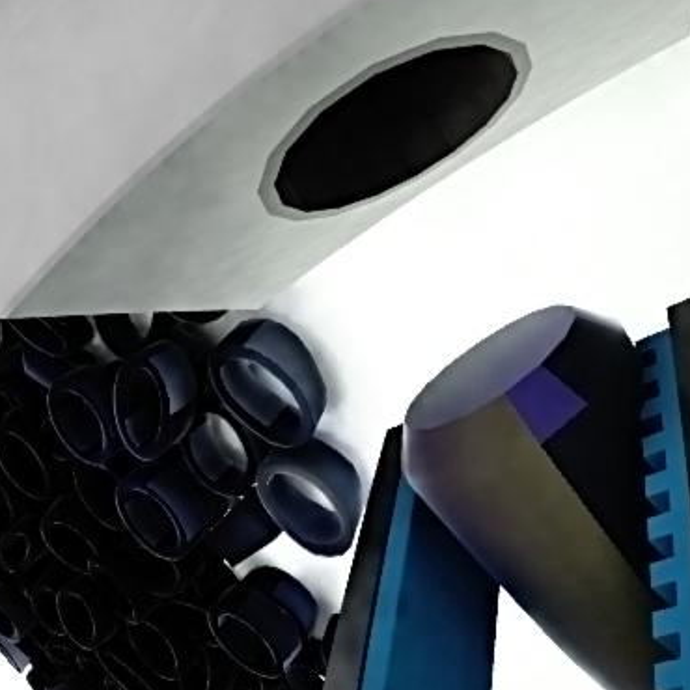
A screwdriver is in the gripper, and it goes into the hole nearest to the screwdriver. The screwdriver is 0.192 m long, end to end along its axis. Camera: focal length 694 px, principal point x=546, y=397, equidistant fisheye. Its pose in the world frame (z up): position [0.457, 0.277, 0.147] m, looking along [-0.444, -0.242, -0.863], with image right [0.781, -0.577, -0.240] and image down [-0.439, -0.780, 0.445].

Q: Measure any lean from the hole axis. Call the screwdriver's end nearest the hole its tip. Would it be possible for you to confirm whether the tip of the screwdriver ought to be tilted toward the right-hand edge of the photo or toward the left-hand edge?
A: It ought to be tilted toward the right-hand edge.

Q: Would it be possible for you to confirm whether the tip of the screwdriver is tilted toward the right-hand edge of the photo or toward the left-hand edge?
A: It is tilted toward the left-hand edge.

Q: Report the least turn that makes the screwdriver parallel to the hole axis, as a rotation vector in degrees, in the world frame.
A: [-17, 1, 4]

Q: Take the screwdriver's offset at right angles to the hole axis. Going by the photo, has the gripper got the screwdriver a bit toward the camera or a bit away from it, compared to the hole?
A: A bit toward the camera, 3.8 mm.

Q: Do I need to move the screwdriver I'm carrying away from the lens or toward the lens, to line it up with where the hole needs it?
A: I need to move it away from the lens.

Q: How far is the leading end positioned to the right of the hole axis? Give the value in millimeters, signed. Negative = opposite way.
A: -4.5

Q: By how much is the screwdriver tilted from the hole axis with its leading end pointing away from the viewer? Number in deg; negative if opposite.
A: -17.0

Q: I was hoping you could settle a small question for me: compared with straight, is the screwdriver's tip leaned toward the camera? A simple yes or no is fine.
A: Yes

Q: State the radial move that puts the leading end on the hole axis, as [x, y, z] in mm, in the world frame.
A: [2.2, -1.1, -5.3]

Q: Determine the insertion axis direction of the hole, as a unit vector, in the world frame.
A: [0.00, 0.98, -0.20]
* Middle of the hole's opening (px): x=400, y=134
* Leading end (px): x=484, y=360
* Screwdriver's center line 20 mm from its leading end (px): x=591, y=509
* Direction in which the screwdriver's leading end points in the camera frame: [-0.54, -0.77, -0.35]
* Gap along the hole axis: 25.1 mm
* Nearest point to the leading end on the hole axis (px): x=523, y=338
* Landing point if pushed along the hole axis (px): x=355, y=146
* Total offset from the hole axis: 5.8 mm
